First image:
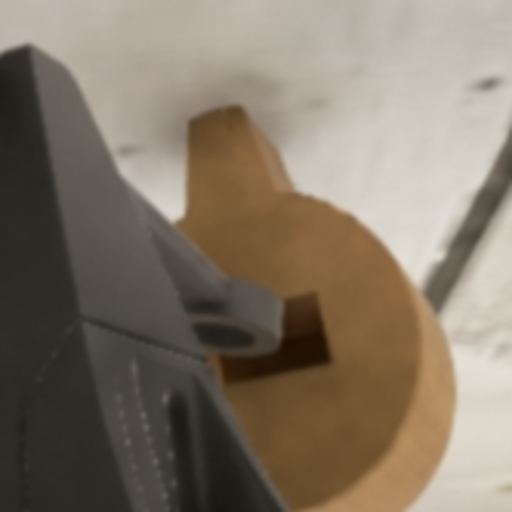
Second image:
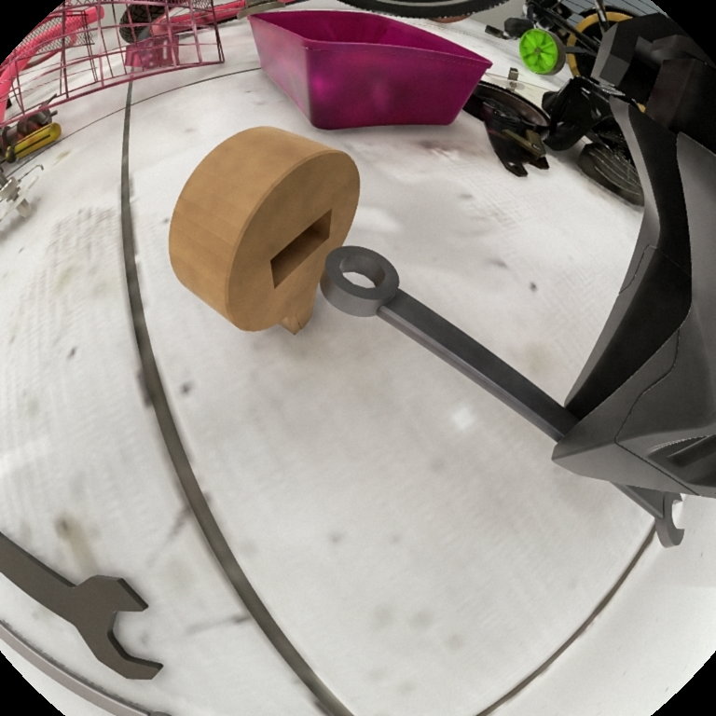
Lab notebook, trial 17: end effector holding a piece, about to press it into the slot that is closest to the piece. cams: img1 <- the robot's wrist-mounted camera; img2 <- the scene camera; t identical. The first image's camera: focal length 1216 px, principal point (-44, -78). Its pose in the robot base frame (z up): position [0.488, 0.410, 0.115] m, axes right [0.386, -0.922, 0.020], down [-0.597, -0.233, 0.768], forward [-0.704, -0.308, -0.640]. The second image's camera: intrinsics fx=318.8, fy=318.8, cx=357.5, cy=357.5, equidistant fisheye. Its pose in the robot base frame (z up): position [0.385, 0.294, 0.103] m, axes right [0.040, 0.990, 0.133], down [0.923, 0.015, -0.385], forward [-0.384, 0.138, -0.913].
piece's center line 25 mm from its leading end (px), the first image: (173, 274)
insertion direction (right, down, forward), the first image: [0.52, 0.54, 0.66]
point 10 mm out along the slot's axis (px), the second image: (335, 265)

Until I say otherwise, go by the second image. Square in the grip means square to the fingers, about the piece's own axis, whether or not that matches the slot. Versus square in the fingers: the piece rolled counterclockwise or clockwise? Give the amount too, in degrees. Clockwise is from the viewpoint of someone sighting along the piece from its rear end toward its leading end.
clockwise, 8°
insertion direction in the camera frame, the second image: [-0.82, -0.56, 0.12]
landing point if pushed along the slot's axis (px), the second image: (300, 243)

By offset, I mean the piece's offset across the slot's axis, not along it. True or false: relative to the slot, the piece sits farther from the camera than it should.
False

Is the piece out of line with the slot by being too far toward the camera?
Yes
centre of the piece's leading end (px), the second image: (328, 260)
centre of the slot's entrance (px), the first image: (253, 342)

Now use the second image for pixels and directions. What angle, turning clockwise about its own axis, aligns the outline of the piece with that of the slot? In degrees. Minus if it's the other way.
-13

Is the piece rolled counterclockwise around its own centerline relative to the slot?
no
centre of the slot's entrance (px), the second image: (303, 247)
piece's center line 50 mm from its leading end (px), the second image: (505, 377)
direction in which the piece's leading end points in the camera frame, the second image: [-0.83, -0.55, 0.06]
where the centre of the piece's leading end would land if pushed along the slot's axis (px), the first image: (263, 354)
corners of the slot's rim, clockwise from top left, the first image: (181, 323), (316, 291), (332, 362), (191, 392)
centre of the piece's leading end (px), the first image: (243, 337)
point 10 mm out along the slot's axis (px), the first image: (230, 321)

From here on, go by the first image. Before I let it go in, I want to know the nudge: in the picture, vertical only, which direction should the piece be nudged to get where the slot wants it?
Up

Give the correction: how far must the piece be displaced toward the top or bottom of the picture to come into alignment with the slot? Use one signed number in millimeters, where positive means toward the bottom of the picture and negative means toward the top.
-2.2 mm

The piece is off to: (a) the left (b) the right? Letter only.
b
